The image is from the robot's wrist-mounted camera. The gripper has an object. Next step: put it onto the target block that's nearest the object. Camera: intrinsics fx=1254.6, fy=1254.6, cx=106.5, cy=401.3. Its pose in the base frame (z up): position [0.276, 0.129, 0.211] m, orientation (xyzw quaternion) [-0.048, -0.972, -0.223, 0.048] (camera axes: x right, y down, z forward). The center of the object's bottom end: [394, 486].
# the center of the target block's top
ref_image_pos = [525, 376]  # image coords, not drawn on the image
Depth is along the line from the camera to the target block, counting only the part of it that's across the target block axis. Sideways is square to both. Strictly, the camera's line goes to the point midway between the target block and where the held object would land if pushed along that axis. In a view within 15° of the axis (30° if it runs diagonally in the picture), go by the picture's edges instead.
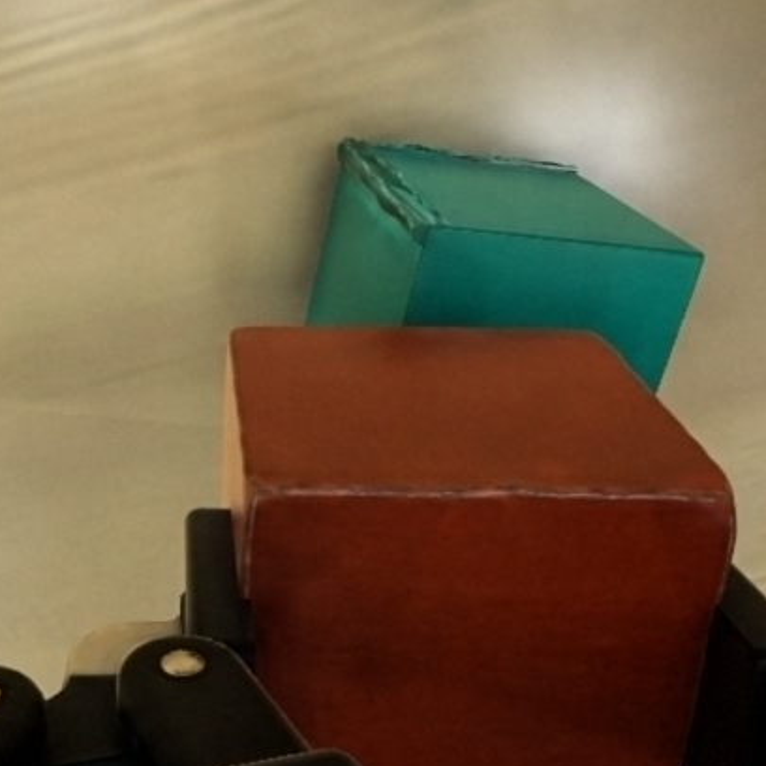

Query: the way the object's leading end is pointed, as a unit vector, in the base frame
[-0.15, 0.05, -0.99]
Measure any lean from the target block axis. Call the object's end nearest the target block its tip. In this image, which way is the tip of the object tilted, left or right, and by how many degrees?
Right, 5 degrees
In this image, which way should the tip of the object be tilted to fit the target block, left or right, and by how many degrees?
Left, 5 degrees
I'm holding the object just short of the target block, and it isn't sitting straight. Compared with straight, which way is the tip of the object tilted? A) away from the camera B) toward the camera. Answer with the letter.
A
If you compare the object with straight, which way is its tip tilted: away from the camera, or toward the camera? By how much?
Away from the camera, 8 degrees
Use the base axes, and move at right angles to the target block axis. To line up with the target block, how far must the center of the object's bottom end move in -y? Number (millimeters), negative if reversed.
9
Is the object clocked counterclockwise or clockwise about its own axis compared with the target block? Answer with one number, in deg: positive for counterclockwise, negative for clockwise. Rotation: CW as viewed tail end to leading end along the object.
8
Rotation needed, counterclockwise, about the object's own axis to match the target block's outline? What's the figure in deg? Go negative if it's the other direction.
-8
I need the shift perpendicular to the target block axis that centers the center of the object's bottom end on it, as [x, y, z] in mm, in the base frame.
[-24.6, -8.9, 0.0]
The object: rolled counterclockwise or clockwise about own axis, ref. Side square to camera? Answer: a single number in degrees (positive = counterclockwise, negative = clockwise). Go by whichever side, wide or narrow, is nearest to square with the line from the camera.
-22
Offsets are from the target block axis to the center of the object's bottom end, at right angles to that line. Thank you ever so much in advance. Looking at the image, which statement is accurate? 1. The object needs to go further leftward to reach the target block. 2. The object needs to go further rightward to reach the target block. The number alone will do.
2
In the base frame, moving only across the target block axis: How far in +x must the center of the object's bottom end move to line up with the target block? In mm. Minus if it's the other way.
-25
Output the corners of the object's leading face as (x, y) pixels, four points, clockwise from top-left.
[225, 323], [595, 326], [547, 634], [215, 627]
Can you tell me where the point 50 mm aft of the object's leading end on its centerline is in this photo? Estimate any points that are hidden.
[470, 695]
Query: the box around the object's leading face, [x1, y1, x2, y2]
[215, 323, 595, 634]
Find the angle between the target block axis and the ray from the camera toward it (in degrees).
35°
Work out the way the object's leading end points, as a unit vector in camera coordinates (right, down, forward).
[0.04, -0.39, 0.92]
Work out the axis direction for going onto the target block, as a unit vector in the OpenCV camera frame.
[-0.11, -0.43, 0.90]
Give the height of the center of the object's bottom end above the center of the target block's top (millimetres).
13 mm
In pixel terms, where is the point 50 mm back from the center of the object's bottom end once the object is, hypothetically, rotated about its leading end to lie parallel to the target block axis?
[539, 709]
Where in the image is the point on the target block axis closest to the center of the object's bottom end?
[562, 412]
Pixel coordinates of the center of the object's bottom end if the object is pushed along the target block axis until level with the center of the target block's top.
[367, 445]
